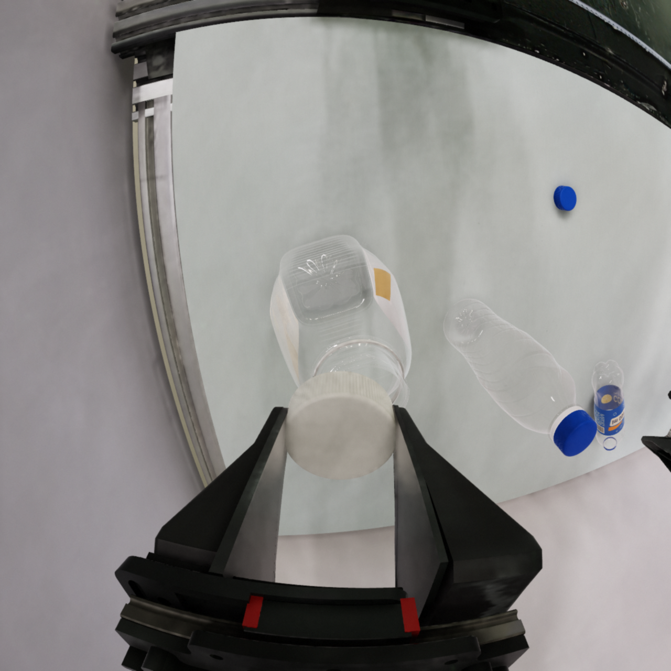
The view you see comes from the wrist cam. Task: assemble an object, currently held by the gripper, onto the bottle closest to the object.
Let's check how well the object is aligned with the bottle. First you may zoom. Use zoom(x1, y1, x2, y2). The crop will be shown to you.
zoom(200, 280, 430, 510)
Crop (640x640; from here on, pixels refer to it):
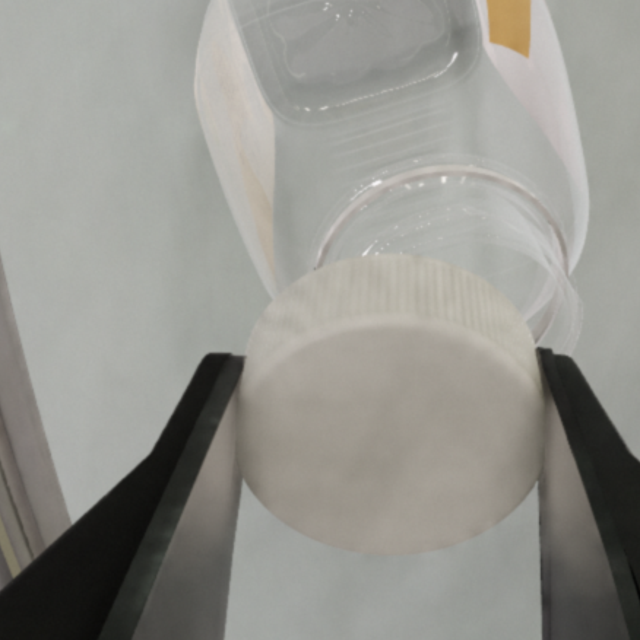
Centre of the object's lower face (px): (391, 381)
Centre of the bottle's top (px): (460, 342)
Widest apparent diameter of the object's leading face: 295 px
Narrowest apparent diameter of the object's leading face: 235 px
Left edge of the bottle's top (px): (338, 372)
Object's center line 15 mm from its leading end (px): (390, 448)
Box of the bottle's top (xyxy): [337, 234, 580, 434]
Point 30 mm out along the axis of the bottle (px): (502, 478)
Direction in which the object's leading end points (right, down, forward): [0.02, -0.38, 0.92]
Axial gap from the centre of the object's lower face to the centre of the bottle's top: 5.7 mm
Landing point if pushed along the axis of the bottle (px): (386, 358)

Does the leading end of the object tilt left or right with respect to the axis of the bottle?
Right

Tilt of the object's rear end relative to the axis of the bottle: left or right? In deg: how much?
Left, 7°

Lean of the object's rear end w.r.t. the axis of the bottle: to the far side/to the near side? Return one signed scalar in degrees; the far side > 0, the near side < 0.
-3
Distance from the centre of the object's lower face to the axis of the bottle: 11.2 mm
